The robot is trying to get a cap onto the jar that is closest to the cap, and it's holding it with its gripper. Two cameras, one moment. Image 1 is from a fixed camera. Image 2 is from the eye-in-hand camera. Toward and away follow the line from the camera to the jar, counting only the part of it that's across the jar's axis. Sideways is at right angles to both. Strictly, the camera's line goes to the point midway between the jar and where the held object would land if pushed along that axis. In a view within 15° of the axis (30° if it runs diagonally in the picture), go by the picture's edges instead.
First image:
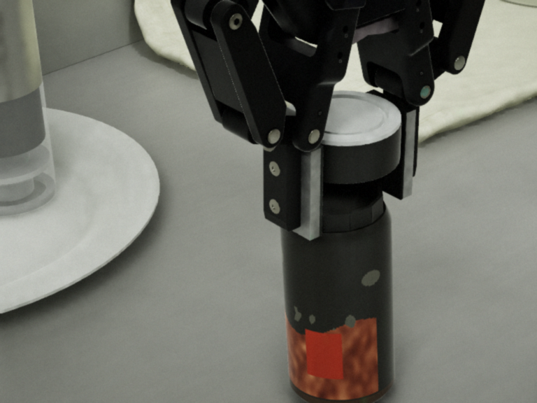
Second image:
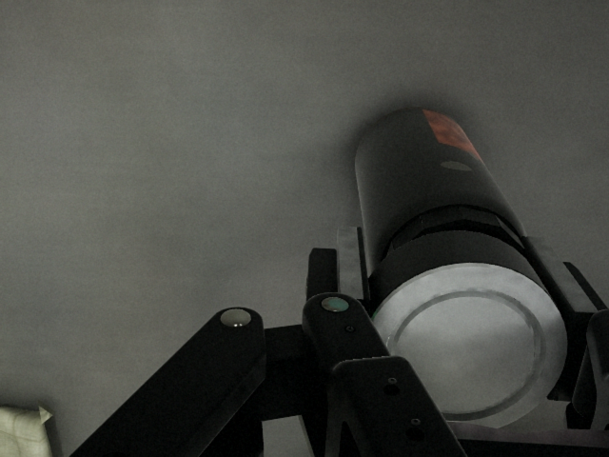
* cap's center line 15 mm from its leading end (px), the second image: (462, 352)
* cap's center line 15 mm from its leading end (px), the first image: (343, 119)
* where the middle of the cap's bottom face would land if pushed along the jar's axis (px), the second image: (439, 282)
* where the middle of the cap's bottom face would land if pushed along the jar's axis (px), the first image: (343, 188)
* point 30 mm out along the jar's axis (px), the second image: (486, 364)
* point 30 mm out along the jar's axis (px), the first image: (331, 116)
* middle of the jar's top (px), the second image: (457, 284)
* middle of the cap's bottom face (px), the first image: (342, 156)
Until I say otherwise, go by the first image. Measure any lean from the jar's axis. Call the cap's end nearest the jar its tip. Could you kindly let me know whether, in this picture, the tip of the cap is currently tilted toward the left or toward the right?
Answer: The tip is tilted toward the left.
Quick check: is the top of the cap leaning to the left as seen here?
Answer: No.
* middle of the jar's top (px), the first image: (334, 192)
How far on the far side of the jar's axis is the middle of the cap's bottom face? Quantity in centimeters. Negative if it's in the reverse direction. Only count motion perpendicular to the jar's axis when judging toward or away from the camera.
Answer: +0.28
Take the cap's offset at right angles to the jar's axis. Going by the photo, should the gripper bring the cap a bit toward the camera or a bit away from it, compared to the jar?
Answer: A bit toward the camera, 2.8 mm.
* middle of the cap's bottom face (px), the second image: (449, 313)
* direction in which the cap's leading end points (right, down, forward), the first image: [0.01, 0.87, 0.49]
